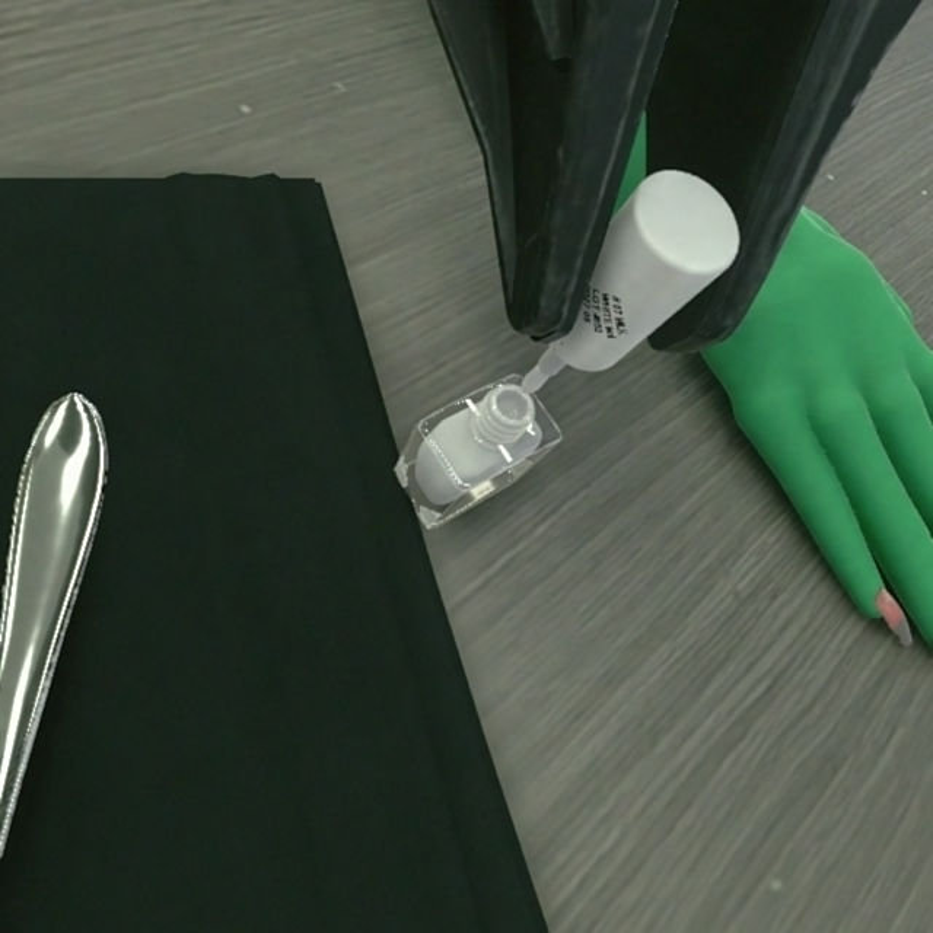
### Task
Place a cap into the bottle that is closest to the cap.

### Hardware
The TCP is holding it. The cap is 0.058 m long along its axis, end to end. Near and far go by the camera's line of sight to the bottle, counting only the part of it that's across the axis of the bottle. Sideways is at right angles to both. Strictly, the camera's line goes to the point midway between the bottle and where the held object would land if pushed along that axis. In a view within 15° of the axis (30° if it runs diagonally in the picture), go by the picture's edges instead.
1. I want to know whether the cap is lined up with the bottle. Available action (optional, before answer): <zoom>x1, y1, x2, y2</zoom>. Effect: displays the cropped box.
<zoom>470, 300, 640, 470</zoom>
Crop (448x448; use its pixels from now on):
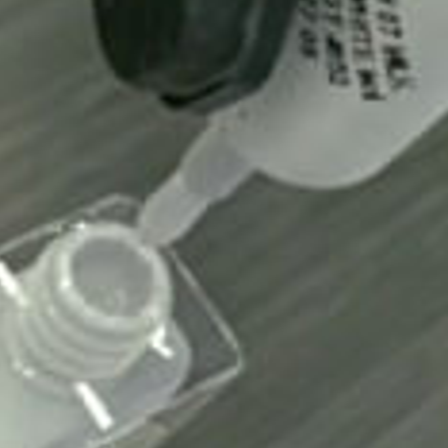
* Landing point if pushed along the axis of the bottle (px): (116, 275)
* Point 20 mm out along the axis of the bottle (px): (212, 149)
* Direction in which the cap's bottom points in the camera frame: [-0.29, 0.28, 0.91]
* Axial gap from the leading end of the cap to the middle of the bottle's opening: 6.5 mm
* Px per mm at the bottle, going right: 12.2
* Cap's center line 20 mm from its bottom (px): (254, 124)
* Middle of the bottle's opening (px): (114, 275)
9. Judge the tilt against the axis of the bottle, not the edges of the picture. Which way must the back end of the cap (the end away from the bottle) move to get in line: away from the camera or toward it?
Away from the camera
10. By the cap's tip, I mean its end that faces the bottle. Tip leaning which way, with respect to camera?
Away from the camera.
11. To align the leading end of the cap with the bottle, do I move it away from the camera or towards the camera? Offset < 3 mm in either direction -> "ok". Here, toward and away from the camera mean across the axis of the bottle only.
ok
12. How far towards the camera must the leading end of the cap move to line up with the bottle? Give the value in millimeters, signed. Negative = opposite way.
0.1
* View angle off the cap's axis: 32 deg
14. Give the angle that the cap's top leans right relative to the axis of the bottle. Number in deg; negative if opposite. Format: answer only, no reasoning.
3
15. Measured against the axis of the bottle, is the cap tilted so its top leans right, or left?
Right
